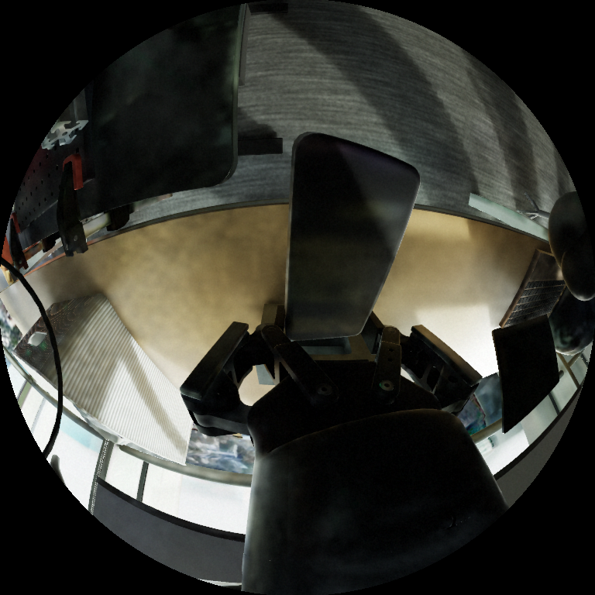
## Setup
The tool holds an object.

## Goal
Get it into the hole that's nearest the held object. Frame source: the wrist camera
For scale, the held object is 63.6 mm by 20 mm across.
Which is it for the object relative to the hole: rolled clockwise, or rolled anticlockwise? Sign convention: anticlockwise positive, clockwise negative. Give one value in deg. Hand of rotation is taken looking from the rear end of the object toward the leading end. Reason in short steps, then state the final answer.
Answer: Across its leading end, its midline runs from (290, 331) to (352, 327)
Matched to the hole, that would run from (289, 329) to (353, 329)
So it's rolled about 5° anticlockwise
=> 5

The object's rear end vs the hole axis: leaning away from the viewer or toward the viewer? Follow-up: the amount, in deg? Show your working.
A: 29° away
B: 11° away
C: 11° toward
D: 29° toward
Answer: If it were straight, the object would be seen about 45° from end-on
It's seen about 34° from end-on
Its rear end leans 45 - 34 = 11° toward the viewer, so its leading end points away from the viewer
=> C

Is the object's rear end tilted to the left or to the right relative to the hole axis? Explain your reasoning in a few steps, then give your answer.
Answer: Leading end at (322, 329)
50 mm back along its center line: (332, 288)
If it were straight, that would be at (331, 279)
The difference has a component of 2.5 px to the right
At about 1.47 px/mm, that's 2.5 / 1.47 = 1.7 mm
Its rear end leans asin(1.7 / 50) = 2° that way, so its leading end points to the left
=> Right

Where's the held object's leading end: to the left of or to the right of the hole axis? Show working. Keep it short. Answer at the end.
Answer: Leading end at (322, 329), hole at (314, 344)
Gap along the axis ≈ 20.6 mm
Pushed straight in, it lands at (319, 345)
Its miss has a component of 4.6 px to the right
Scale that way ≈ 1.09 px/mm
Offset = 4.6 / 1.09 = 4.2 mm
=> Right

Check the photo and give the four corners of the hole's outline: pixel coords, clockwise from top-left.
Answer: (278, 333), (347, 334), (352, 354), (277, 353)

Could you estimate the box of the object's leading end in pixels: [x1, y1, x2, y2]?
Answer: [289, 319, 355, 341]

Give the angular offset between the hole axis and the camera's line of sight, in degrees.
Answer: 40

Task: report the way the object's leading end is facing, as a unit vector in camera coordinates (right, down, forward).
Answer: [-0.04, 0.67, 0.75]
